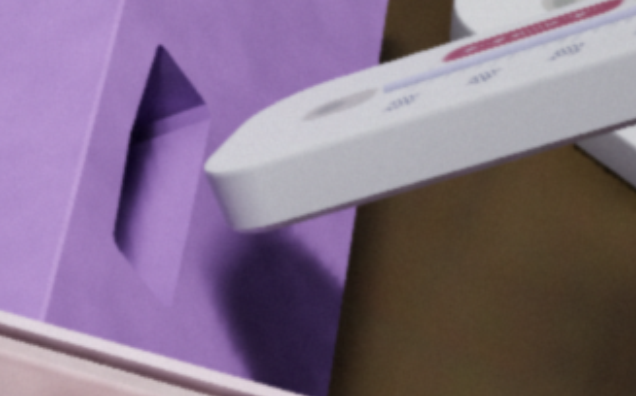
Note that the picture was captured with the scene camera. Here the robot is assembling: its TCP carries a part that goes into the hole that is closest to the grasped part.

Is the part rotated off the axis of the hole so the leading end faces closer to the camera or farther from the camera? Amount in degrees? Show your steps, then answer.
Leading end at (234, 174)
30 mm back along its center line: (463, 104)
If it were straight, that would be at (459, 98)
The difference has a component of 1.5 px farther from the camera
At about 3.18 px/mm, that's 1.5 / 3.18 = 0.5 mm
Its back end leans asin(0.5 / 30) = 1° that way, so its leading end points closer to the camera
Answer: 1° closer
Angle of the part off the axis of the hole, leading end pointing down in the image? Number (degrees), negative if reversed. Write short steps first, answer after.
Leading end at (234, 174)
30 mm back along its center line: (463, 104)
If it were straight, that would be at (459, 98)
The difference has a component of 6.3 px down in the image
At about 8.73 px/mm, that's 6.3 / 8.73 = 0.7 mm
Its back end leans asin(0.7 / 30) = 1° that way, so its leading end points up in the image
Answer: -1
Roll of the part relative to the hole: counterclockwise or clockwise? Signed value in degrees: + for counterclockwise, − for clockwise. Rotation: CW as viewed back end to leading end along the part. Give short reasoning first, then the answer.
Across its leading end, its midline runs from (220, 142) to (247, 205)
Matched to the hole, that would run from (216, 149) to (250, 198)
So it's rolled about 24° clockwise
Answer: -24
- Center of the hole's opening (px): (161, 170)
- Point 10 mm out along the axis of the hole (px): (233, 146)
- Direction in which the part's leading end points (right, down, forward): [-0.82, 0.27, 0.51]
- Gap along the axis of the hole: 8.2 mm
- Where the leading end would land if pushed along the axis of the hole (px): (175, 193)
